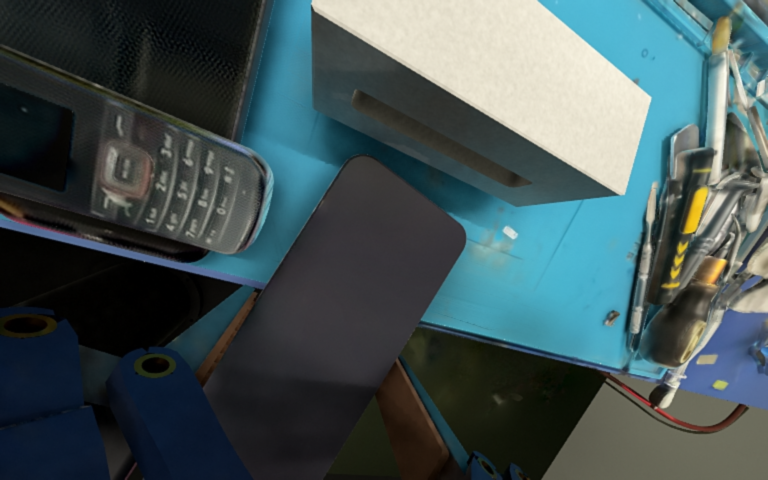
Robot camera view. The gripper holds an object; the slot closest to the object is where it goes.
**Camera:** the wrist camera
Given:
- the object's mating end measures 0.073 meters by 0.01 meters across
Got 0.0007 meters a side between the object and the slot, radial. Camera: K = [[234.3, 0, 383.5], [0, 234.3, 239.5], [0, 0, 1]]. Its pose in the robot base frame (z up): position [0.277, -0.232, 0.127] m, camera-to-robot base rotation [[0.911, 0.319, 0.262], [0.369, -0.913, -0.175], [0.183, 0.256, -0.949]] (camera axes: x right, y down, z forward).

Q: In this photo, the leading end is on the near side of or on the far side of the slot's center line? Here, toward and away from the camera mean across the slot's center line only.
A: Far side
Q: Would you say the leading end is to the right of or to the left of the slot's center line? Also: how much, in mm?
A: Left, 5.7 mm
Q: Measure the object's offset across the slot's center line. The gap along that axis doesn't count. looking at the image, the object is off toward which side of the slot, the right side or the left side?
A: the left side
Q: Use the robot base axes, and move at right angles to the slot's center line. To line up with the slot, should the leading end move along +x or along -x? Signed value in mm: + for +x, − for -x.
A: -4.6
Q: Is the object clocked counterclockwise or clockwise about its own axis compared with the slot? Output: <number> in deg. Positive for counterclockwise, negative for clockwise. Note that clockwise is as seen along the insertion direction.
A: -4
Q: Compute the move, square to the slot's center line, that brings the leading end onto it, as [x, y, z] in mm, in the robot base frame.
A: [-4.6, 6.6, 27.0]
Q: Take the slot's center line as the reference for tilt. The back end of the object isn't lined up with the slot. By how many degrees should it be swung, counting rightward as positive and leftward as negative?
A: +14°
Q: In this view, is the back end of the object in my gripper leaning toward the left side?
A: Yes
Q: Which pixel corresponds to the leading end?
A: (418, 193)
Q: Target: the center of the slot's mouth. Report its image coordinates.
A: (447, 147)
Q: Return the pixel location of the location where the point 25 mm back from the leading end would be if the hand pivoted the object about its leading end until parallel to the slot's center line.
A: (402, 242)
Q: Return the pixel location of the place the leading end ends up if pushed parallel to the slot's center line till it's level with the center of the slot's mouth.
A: (425, 171)
